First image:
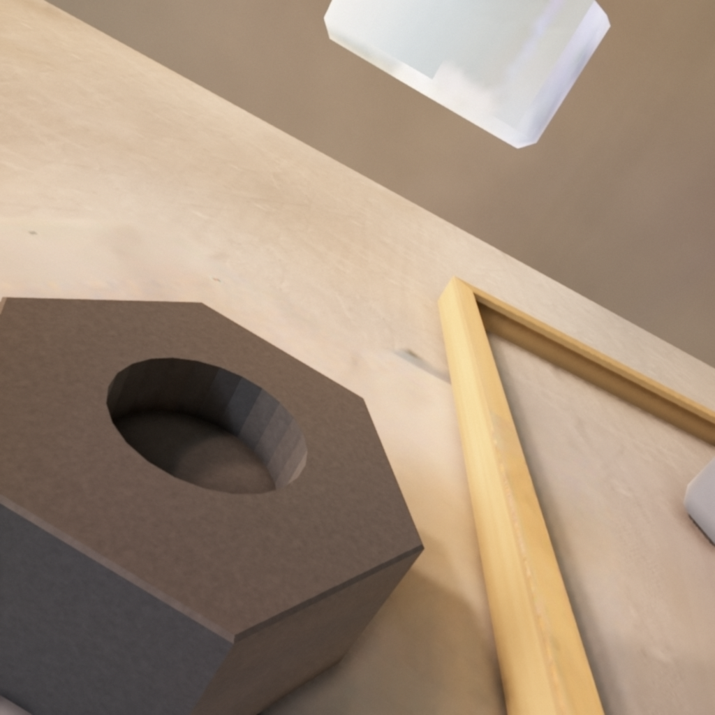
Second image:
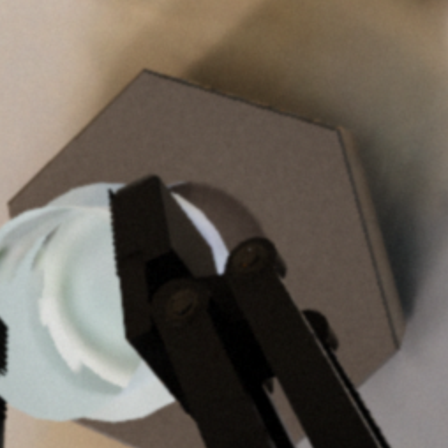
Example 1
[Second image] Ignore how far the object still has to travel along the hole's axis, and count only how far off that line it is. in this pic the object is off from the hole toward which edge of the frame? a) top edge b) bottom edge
a
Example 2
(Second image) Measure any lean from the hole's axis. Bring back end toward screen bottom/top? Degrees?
Toward screen bottom, 2°
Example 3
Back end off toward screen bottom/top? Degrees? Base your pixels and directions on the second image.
Toward screen top, 2°
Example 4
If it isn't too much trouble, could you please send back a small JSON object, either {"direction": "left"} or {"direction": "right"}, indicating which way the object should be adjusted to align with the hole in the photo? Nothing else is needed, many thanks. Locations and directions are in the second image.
{"direction": "left"}
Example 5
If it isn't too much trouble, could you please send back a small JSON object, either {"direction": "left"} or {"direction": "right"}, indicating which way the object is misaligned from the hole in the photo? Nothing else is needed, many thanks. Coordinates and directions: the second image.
{"direction": "right"}
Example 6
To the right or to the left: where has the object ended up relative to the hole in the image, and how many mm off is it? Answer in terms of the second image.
To the right, 7.3 mm
